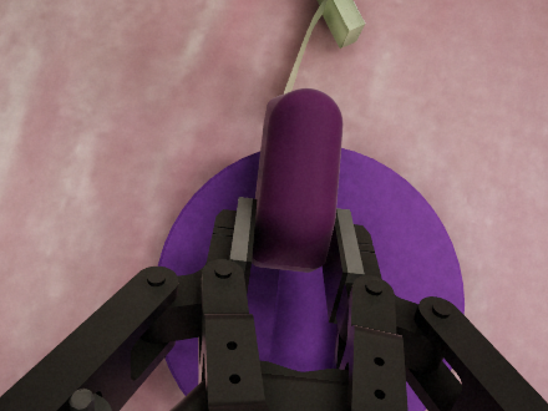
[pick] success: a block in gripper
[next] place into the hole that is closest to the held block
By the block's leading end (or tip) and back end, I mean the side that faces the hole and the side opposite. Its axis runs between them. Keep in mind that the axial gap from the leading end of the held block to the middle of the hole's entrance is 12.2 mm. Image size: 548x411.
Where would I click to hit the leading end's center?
(290,190)
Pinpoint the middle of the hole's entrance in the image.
(311,295)
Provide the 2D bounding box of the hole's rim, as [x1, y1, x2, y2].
[267, 213, 353, 381]
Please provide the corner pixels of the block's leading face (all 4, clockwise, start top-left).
(264,112), (330,120), (318,274), (247,265)
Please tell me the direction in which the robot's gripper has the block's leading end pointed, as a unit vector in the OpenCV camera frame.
[-0.05, 0.23, 0.97]
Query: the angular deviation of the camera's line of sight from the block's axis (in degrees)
16°
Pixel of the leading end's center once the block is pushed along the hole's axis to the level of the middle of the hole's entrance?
(287,195)
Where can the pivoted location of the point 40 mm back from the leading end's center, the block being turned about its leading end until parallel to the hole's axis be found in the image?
(305,169)
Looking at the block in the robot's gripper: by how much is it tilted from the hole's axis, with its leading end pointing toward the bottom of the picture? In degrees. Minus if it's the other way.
4
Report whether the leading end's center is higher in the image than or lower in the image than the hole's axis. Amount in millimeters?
higher, 42 mm
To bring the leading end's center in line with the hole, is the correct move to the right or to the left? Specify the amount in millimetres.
right, 10 mm
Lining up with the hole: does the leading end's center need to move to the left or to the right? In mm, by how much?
right, 10 mm
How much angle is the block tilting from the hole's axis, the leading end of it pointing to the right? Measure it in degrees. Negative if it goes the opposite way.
0
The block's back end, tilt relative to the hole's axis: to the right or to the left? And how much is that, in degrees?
0°
